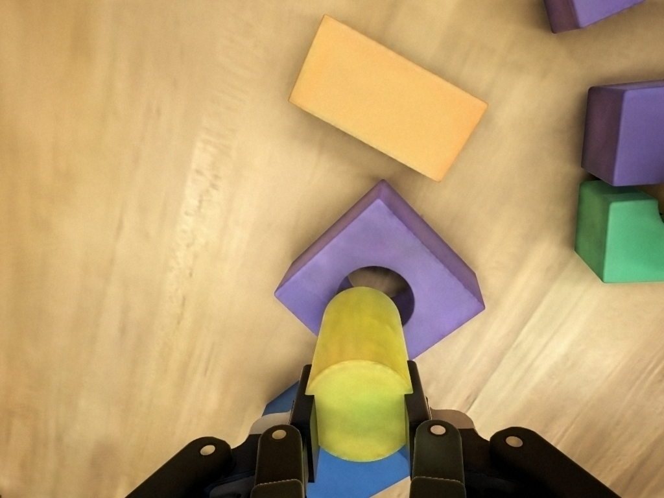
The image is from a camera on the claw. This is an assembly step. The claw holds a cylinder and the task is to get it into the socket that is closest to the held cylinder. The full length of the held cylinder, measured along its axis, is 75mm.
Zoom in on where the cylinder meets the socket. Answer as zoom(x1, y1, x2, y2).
zoom(240, 208, 530, 498)
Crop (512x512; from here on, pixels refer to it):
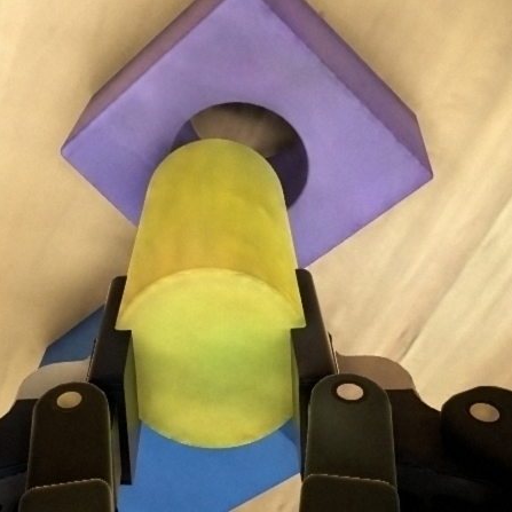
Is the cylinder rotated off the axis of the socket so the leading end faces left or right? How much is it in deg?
Left, 4.4°
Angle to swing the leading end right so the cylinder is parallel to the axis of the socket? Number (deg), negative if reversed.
4.4
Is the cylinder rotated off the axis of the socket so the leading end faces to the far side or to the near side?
Far side
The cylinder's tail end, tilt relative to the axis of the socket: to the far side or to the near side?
Near side
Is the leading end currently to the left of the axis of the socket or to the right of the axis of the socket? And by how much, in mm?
Left, 4.5 mm
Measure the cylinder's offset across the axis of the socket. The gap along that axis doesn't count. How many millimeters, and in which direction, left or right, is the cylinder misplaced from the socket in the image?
4.5 mm, left
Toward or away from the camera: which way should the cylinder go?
Toward the camera
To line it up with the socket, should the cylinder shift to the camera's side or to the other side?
the camera's side
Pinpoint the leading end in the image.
[214, 202]
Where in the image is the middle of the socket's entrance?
[238, 165]
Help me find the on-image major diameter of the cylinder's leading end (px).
137 px
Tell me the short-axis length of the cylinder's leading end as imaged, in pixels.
126 px
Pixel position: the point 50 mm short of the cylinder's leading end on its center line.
[212, 295]
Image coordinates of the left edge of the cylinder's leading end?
[147, 190]
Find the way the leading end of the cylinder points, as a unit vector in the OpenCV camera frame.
[0.07, -0.24, 0.97]
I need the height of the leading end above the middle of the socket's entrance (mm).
7.1 mm
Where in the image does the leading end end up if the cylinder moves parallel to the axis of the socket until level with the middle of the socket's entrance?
[217, 189]
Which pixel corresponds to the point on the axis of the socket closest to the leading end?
[236, 178]
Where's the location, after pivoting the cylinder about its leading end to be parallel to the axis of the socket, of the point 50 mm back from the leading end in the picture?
[189, 322]
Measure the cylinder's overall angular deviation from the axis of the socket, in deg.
10.0°
